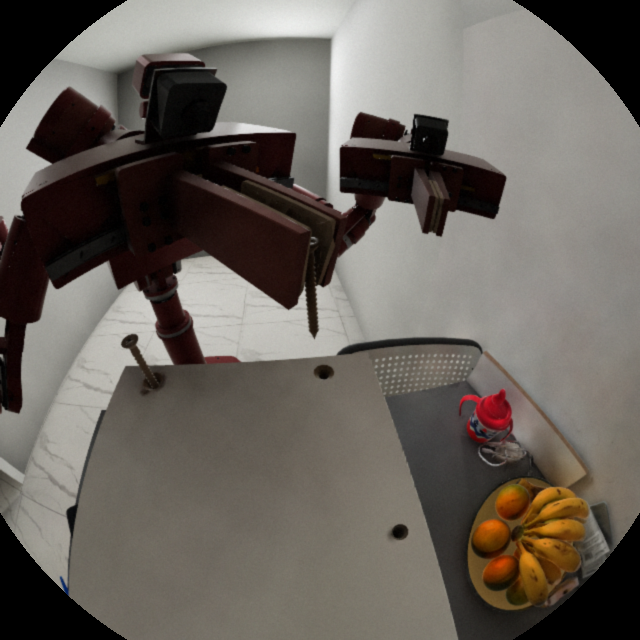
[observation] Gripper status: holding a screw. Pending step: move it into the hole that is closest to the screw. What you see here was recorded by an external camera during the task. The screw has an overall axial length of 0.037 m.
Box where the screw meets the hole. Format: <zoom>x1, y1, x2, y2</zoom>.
<zoom>240, 260, 390, 410</zoom>
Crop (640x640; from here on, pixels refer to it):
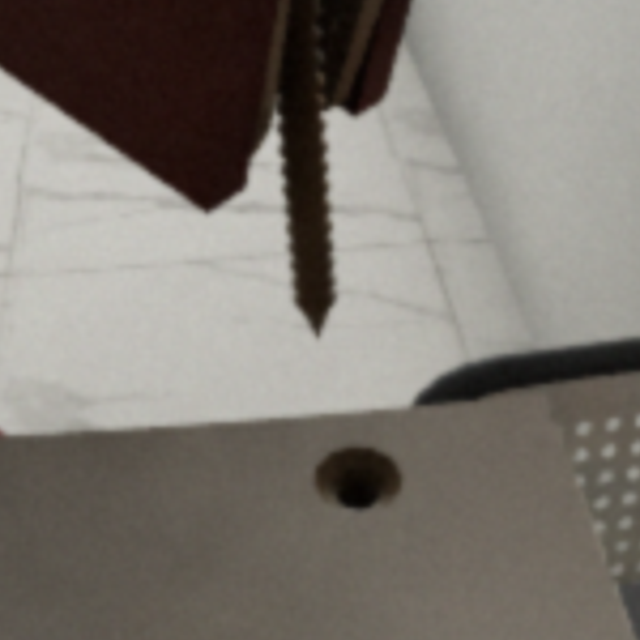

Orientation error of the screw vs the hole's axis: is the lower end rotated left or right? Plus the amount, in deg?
right, 3°

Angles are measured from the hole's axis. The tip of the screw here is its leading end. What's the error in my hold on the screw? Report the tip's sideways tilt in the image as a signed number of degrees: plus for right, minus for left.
3°

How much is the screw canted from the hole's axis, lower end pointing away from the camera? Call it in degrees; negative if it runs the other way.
4

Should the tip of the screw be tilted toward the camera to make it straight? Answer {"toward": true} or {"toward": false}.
{"toward": true}

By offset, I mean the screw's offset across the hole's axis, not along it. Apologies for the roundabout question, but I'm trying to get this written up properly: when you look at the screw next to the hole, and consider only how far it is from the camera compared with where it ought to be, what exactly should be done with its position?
Move it closer to the camera

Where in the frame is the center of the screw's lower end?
(318, 340)

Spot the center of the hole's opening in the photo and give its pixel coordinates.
(358, 479)

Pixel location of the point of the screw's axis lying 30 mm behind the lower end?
(293, 14)

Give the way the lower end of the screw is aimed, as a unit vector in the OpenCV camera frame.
[0.04, 0.75, 0.66]

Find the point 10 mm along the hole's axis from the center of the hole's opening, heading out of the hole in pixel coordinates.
(361, 398)

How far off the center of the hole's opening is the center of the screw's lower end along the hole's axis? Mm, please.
13.0 mm

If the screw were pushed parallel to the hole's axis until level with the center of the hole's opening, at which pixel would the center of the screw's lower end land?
(317, 446)

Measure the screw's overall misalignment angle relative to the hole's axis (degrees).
5°
